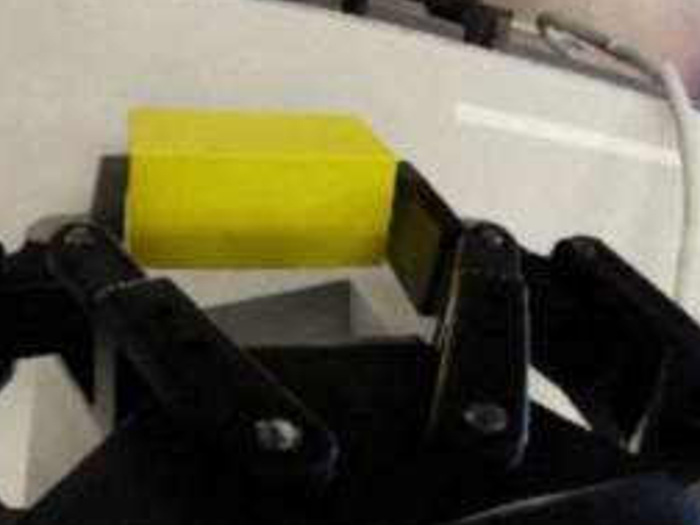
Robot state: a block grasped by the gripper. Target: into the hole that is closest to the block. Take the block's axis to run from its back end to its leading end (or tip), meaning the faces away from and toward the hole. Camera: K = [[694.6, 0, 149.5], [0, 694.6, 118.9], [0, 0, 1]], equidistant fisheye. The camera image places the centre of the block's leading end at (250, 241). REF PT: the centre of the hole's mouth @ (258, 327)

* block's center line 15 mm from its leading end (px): (256, 186)
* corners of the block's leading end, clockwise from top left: (127, 212), (351, 215), (383, 269), (126, 270)
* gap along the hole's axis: 26 mm
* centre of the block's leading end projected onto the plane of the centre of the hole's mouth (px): (258, 327)
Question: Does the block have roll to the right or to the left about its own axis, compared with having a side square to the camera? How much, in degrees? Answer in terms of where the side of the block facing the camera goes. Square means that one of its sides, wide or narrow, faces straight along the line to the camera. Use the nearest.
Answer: right, 12°
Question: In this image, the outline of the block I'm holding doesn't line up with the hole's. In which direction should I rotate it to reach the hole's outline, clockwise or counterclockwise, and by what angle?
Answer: Counterclockwise, 4°.
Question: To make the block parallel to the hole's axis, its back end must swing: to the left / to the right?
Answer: left
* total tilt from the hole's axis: 11°
